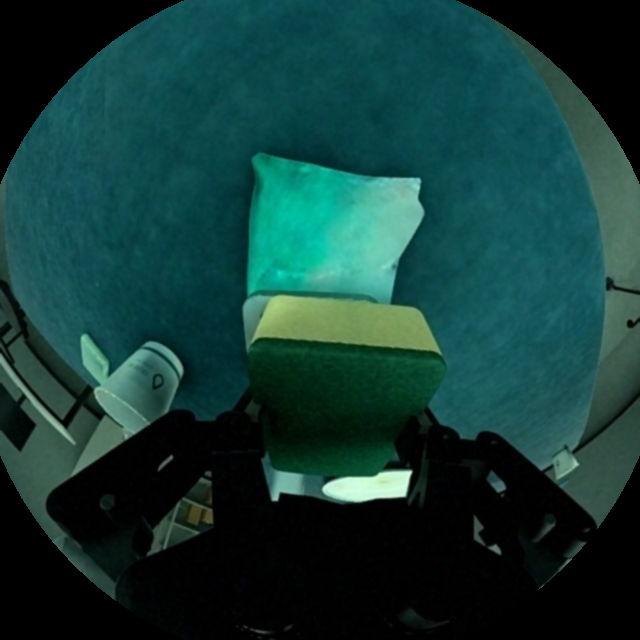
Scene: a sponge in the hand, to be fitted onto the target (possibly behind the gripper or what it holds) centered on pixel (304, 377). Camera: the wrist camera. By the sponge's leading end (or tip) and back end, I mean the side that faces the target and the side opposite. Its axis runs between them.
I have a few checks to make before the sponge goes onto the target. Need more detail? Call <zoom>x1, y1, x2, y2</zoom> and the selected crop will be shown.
<zoom>170, 240, 510, 580</zoom>
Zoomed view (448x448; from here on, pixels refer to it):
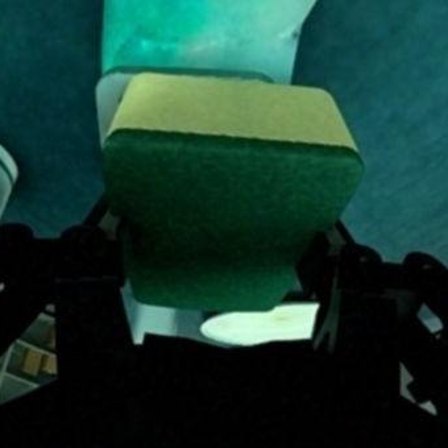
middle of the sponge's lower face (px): (218, 194)
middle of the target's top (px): (177, 180)
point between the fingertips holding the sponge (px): (219, 212)
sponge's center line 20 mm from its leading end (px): (216, 236)
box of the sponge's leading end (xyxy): [126, 69, 338, 259]
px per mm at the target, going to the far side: 1.5
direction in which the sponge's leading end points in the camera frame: [0.07, -0.56, 0.83]
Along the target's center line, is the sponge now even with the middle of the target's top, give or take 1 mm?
no
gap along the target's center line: 9.5 mm
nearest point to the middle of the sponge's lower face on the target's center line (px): (174, 197)
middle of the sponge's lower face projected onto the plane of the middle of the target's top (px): (218, 177)
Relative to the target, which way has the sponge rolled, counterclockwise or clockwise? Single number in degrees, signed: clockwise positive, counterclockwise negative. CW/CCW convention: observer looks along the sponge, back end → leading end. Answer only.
0
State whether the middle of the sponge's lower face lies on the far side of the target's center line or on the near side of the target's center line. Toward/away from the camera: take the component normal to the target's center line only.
near side
